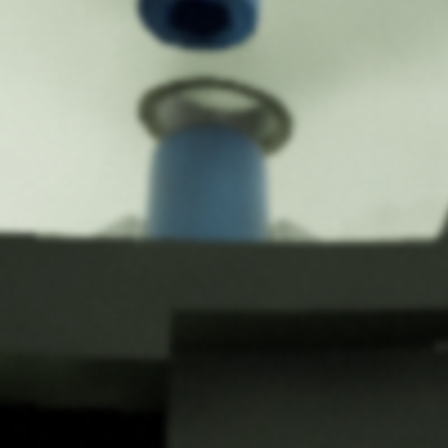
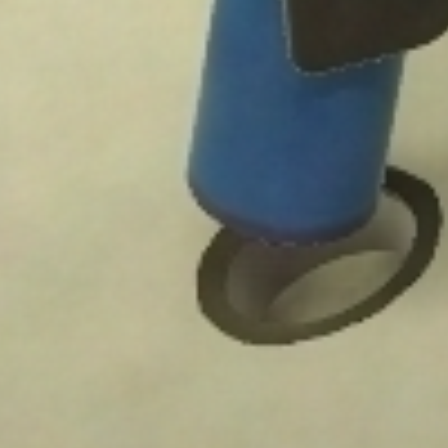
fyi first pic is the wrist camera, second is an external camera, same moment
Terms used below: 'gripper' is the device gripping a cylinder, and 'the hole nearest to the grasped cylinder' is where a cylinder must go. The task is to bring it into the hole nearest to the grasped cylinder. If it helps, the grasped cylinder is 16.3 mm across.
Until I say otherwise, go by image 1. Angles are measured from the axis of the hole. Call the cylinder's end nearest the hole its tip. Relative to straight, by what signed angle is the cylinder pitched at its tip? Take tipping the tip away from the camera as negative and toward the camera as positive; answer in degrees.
-27°
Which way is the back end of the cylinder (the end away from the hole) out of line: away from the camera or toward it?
Toward it
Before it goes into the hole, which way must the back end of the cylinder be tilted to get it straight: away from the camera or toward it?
The back end must be tilted 27° away from the camera.
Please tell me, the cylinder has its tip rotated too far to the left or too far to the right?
Too far to the left.
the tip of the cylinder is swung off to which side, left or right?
left
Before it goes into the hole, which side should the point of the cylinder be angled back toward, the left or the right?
It should be angled back toward the right.
